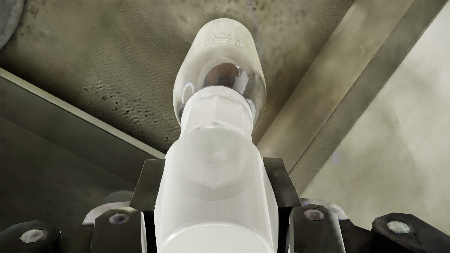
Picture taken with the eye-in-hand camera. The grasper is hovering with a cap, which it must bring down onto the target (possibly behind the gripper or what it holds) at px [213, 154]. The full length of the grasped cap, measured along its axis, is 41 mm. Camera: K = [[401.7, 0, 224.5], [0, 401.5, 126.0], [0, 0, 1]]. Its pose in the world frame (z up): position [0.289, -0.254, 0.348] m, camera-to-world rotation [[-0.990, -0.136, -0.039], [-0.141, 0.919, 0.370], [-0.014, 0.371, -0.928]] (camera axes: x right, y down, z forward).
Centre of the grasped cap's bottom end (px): [213, 167]
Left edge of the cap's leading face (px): [163, 165]
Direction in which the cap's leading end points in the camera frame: [-0.04, -0.57, 0.82]
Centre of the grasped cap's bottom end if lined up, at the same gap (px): [212, 163]
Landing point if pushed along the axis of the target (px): [213, 158]

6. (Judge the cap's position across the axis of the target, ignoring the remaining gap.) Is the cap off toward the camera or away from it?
away

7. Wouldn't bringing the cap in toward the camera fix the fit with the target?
Yes

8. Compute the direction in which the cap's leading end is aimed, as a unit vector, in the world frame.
[0.09, -0.21, -0.97]

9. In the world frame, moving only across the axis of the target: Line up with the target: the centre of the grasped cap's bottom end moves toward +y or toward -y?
-y

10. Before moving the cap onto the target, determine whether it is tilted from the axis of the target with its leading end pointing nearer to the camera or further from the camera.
Nearer

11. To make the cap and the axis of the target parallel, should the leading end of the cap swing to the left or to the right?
Right

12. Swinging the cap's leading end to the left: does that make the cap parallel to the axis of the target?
No
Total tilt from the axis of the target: 13°
